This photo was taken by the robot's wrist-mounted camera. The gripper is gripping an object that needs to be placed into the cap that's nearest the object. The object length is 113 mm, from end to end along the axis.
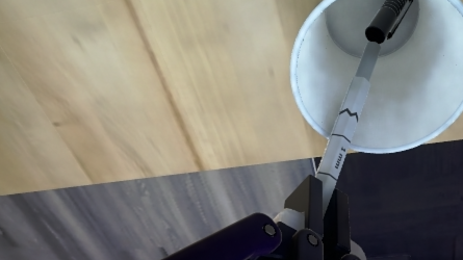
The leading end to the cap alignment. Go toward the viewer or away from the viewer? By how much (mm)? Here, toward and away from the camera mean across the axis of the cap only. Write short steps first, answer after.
Leading end at (373, 47), cap at (374, 35)
Gap along the axis ≈ 4.5 mm
Pushed straight in, it lands at (376, 42)
Its miss has a component of 5.0 px away from the viewer
Scale that way ≈ 1.33 px/mm
Offset = 5.0 / 1.33 = 3.8 mm
So: Toward, 3.8 mm
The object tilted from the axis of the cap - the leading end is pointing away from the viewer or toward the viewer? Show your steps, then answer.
If it were straight, the object would be seen about 45° from end-on
It's seen about 47° from end-on
Its rear end leans 47 - 45 = 2° away from the viewer, so its leading end points toward the viewer
So: Toward
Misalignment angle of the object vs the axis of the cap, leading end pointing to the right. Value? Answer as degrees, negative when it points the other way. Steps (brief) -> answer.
Leading end at (373, 47)
50 mm back along its center line: (348, 117)
If it were straight, that would be at (335, 108)
The difference has a component of 15.4 px to the right
At about 1.93 px/mm, that's 15.4 / 1.93 = 8.0 mm
Its rear end leans asin(8.0 / 50) = 9° that way, so its leading end points to the left
So: -9
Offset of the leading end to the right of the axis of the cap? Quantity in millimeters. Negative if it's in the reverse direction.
2.9
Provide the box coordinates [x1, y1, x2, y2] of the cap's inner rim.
[366, 27, 383, 42]
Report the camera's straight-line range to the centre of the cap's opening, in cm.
24.4 cm
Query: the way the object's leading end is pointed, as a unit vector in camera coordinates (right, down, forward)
[0.32, -0.85, 0.42]
